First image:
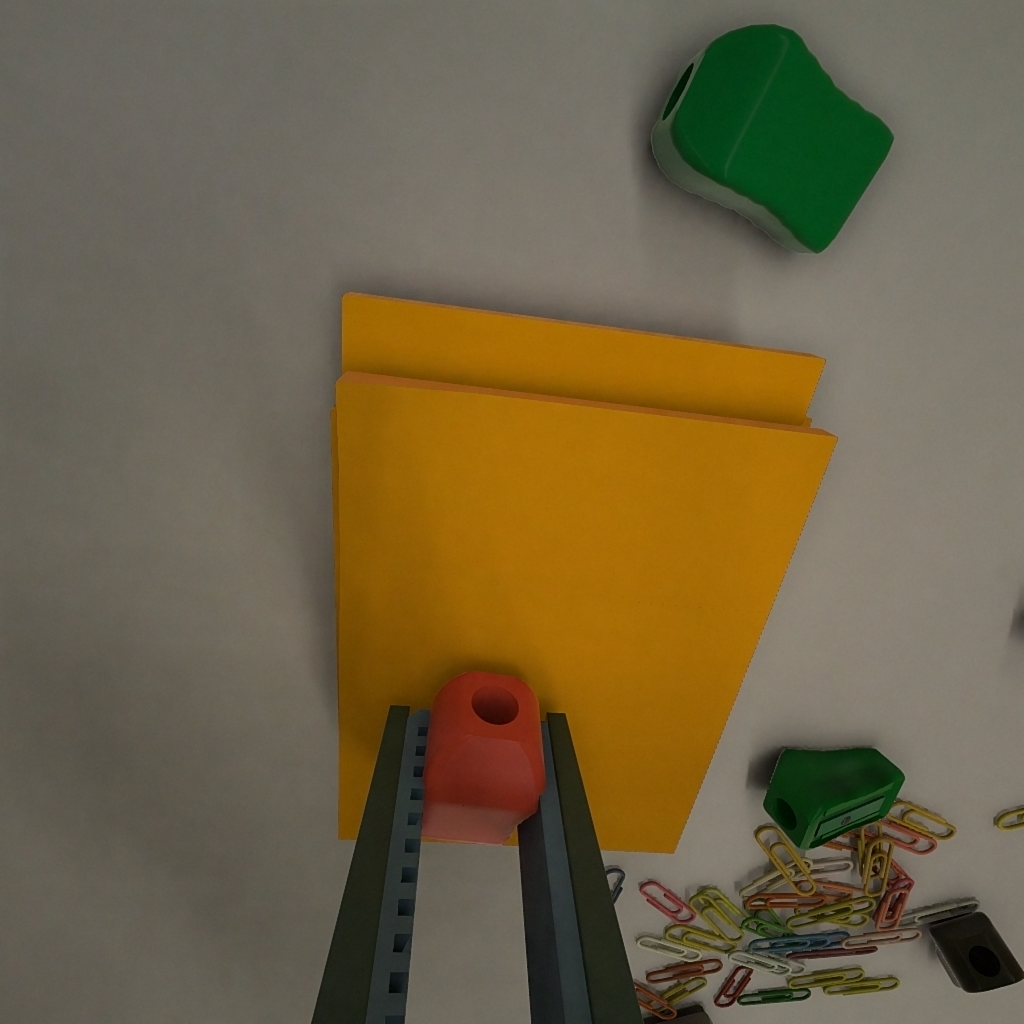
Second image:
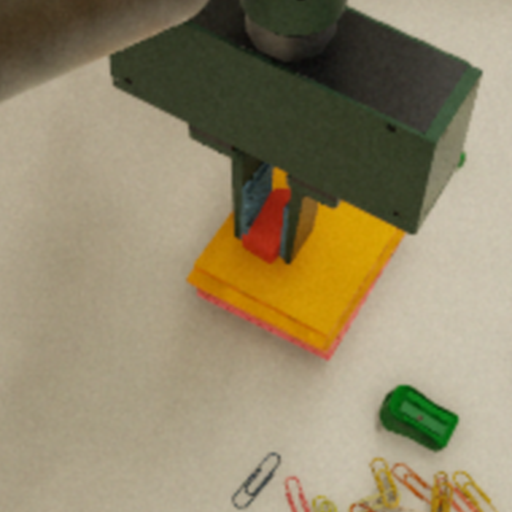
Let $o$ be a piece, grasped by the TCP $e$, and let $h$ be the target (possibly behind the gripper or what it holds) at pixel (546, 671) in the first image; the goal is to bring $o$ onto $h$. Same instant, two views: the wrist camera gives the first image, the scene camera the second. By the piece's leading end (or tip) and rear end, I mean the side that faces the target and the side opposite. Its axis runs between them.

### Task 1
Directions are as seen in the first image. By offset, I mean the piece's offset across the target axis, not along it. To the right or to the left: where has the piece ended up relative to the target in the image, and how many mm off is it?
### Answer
To the left, 14 mm
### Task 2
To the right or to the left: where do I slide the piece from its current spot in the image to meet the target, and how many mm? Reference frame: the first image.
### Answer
To the right, 14 mm
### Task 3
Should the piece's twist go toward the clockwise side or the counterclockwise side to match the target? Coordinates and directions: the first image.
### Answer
counterclockwise
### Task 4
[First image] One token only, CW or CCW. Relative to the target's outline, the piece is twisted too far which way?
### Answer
CW
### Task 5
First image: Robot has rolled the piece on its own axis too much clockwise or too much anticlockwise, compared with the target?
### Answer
clockwise
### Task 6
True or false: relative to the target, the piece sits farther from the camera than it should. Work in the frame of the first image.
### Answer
True
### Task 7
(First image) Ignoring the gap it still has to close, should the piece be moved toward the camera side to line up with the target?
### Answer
Yes
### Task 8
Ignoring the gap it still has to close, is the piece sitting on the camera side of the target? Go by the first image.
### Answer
No
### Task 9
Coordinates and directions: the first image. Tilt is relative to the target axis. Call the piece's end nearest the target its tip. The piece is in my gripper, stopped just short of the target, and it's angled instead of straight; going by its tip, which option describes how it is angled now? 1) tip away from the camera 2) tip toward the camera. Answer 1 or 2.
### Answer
2
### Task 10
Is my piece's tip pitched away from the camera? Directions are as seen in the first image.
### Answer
No.
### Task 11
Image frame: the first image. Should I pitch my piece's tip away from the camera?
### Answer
Yes.
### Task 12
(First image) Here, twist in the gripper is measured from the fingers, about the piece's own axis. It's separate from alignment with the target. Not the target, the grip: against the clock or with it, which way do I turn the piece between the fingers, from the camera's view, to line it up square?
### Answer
against
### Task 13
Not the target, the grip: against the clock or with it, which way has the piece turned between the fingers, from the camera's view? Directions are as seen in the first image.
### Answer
with
